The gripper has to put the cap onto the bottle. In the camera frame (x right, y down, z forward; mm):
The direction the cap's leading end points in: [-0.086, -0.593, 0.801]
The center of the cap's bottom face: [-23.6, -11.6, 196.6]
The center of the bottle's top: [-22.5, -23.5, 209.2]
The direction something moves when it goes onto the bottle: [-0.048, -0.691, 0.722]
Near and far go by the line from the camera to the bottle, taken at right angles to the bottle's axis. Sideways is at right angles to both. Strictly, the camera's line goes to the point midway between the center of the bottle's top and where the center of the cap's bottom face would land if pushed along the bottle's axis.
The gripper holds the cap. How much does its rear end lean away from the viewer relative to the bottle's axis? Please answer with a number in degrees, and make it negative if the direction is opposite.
-7.4
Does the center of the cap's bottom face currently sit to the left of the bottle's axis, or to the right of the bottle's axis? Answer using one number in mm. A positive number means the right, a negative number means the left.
-1.9
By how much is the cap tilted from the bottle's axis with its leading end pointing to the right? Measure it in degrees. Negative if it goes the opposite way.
-1.3
